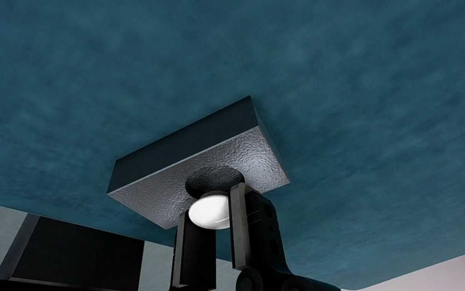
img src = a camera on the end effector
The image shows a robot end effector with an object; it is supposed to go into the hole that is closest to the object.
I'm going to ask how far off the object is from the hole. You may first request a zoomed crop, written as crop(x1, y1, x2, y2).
crop(170, 130, 270, 230)
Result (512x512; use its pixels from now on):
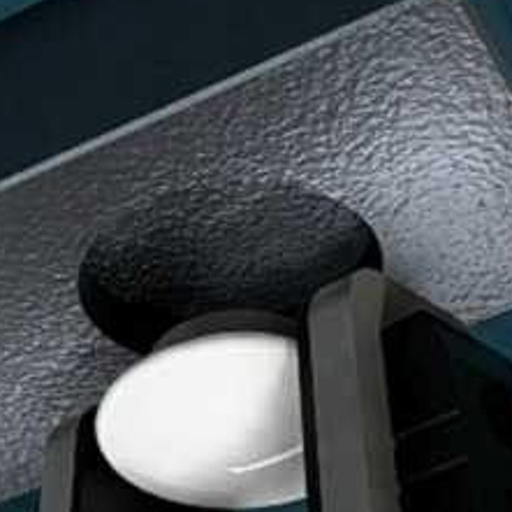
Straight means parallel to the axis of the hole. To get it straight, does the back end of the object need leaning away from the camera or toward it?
Away from the camera
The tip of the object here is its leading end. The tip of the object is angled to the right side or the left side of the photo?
It is angled to the right side.
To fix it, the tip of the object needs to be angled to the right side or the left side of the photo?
It needs to be angled to the left side.
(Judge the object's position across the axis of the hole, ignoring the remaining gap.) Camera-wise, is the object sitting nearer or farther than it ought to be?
farther
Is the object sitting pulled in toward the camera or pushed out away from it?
Pushed out away from the camera, 2.6 mm.
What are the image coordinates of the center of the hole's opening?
(232, 281)
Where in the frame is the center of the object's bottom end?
(240, 367)
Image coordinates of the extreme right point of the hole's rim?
(383, 266)
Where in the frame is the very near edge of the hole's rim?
(224, 181)
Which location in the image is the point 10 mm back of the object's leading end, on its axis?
(241, 452)
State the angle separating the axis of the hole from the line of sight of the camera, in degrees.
54
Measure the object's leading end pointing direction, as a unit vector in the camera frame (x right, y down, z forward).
[-0.06, -0.66, 0.75]
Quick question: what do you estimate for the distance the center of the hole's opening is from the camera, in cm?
13.7 cm
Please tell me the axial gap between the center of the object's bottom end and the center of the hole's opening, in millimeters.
9.1
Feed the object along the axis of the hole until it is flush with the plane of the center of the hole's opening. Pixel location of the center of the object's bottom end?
(233, 295)
